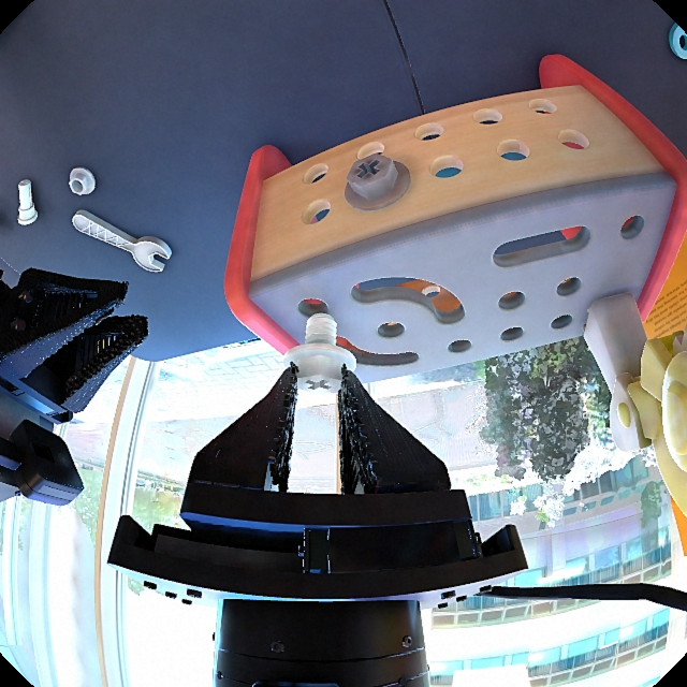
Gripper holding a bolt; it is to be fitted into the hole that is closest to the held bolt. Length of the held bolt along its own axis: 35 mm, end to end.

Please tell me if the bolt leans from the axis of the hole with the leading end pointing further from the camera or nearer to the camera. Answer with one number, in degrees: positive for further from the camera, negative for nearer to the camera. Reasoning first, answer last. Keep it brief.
If it were straight, the bolt would be seen about 55° from end-on
It's seen about 56° from end-on
Its back end leans 56 - 55 = 1° further from the camera, so its leading end points nearer to the camera
Answer: -1
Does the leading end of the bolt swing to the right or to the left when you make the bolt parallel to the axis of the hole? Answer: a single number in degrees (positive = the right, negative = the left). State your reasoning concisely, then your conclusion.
Leading end at (320, 320)
30 mm back along its center line: (318, 374)
If it were straight, that would be at (318, 374)
The difference has a component of 0.1 px to the right
At about 2.18 px/mm, that's 0.1 / 2.18 = 0.0 mm
Its back end leans asin(0.0 / 30) = 0° that way
Answer: 0
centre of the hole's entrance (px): (312, 308)
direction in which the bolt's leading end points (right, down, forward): [0.01, -0.86, 0.51]
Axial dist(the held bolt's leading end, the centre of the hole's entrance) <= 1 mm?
no
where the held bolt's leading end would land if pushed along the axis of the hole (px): (321, 309)
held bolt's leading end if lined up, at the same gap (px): (312, 319)
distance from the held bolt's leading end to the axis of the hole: 4.6 mm
